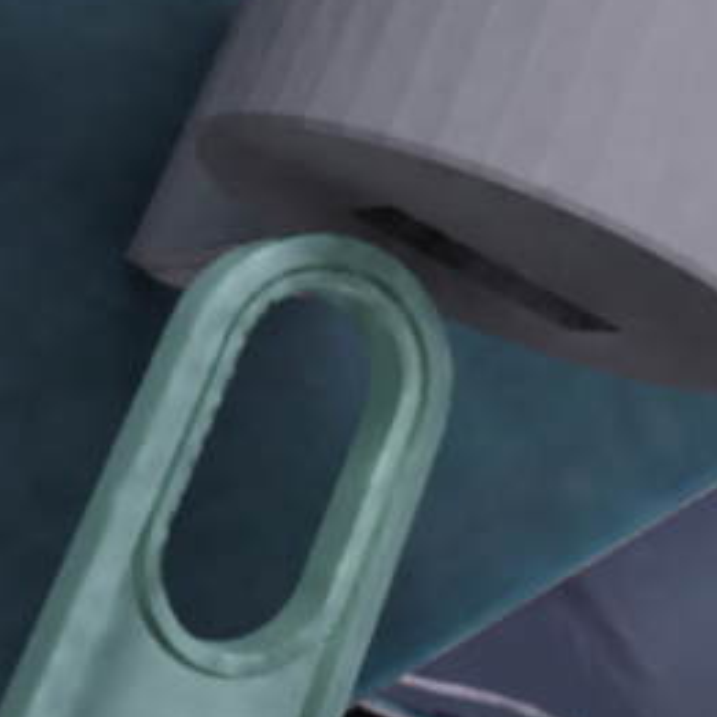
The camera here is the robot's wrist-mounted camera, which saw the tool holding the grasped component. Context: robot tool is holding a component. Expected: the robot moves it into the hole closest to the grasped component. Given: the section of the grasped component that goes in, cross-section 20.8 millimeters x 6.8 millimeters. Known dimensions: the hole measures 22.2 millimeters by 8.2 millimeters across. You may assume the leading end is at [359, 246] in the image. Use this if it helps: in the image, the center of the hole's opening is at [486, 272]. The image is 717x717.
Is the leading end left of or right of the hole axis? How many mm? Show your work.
Leading end at [359, 246], hole at [486, 272]
Gap along the axis ≈ 3.1 mm
Pushed straight in, it lands at [375, 208]
Its miss has a component of 126.1 px left
Scale that way ≈ 13.54 px/mm
Offset = 126.1 / 13.54 = 9.3 mm
So: left, 9.3 mm

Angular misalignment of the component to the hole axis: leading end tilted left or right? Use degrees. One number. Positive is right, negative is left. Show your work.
Leading end at [359, 246]
30 mm back along its center line: [197, 654]
If it were straight, that would be at [190, 651]
The difference has a component of 8.4 px right
At about 14.98 px/mm, that's 8.4 / 14.98 = 0.6 mm
Its tail end leans asin(0.6 / 30) = 1° that way, so its leading end points left
So: -1

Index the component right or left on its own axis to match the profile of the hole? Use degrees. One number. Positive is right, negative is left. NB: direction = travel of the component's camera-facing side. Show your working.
Across its leading end, its midline runs from [297, 215] to [419, 277]
Matched to the hole, that would run from [298, 214] to [418, 277]
So it's rolled about 1° left
So: 1

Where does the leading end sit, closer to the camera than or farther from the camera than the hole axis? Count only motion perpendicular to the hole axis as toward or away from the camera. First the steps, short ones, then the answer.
Leading end at [359, 246], hole at [486, 272]
Gap along the axis ≈ 3.1 mm
Pushed straight in, it lands at [375, 208]
Its miss has a component of 17.6 px closer to the camera
Scale that way ≈ 3.08 px/mm
Offset = 17.6 / 3.08 = 5.7 mm
So: closer
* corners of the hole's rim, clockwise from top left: [342, 210], [391, 205], [627, 332], [567, 330]
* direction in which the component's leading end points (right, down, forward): [0.35, -0.90, 0.25]
